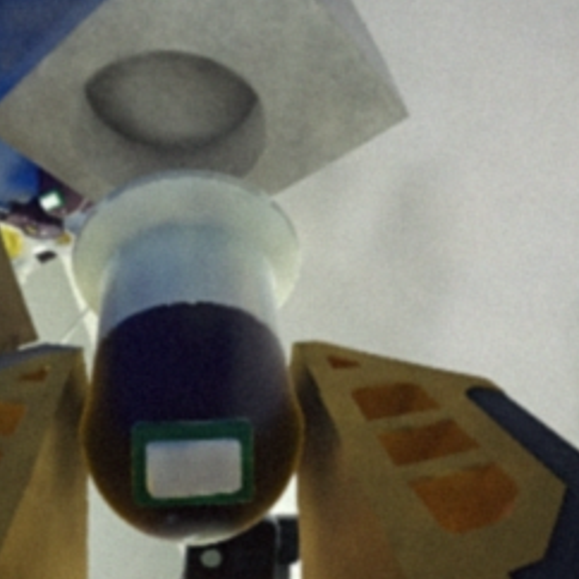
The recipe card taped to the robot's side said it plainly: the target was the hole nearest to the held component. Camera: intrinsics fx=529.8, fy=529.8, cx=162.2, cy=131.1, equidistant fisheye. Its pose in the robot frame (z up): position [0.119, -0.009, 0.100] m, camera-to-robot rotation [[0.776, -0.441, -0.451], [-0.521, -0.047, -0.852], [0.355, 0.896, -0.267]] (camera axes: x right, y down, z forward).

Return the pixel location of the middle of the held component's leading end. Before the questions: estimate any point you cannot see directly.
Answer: [186, 266]
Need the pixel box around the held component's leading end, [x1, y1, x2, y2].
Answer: [73, 167, 298, 341]
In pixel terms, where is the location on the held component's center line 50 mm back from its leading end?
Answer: [193, 478]
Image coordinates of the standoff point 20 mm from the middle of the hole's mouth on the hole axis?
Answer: [162, 195]
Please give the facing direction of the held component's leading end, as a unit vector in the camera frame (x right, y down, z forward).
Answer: [0.01, -0.43, 0.90]
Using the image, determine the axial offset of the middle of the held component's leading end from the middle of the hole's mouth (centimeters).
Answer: 3.4 cm
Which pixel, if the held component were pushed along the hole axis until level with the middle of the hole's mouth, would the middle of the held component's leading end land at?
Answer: [189, 157]
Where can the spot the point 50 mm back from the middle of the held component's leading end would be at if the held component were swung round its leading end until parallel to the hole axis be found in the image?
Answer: [176, 502]
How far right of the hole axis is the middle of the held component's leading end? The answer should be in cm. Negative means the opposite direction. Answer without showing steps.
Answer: 0.6
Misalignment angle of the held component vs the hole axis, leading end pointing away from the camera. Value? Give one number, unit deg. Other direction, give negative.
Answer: 16.0
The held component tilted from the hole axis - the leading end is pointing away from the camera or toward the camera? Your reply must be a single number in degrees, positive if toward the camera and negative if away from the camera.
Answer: -16.0
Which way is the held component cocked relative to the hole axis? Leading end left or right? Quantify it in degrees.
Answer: left, 2.1 degrees
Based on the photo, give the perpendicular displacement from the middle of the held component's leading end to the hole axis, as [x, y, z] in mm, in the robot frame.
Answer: [0.2, 7.3, -6.0]
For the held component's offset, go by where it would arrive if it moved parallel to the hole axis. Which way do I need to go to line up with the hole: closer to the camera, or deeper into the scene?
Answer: Closer to the camera.
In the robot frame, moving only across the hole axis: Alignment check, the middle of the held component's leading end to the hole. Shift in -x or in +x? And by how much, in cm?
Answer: 0.0 cm
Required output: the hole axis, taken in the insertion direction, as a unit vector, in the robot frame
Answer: [0.00, -0.63, -0.77]
